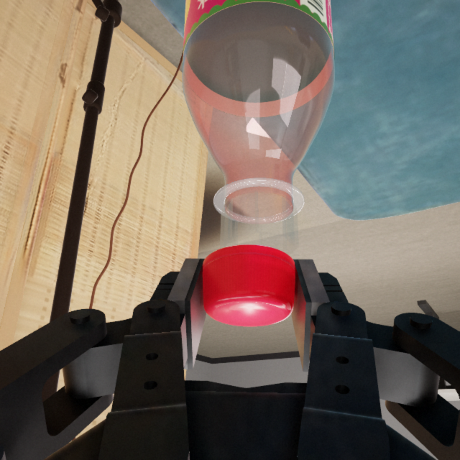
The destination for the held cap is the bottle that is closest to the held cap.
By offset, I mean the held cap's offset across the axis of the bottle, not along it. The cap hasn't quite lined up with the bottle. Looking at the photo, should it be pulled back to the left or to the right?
It should be pulled back to the right.
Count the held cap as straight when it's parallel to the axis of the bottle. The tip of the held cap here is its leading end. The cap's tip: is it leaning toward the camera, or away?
away
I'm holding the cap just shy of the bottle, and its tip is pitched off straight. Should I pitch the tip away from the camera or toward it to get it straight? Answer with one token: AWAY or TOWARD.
TOWARD
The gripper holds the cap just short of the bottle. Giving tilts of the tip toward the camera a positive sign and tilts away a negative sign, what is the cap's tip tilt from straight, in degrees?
-5°
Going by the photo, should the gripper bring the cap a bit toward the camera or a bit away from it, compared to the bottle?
A bit toward the camera, 6.9 mm.
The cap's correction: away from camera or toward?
Toward the camera.
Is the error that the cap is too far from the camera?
Yes
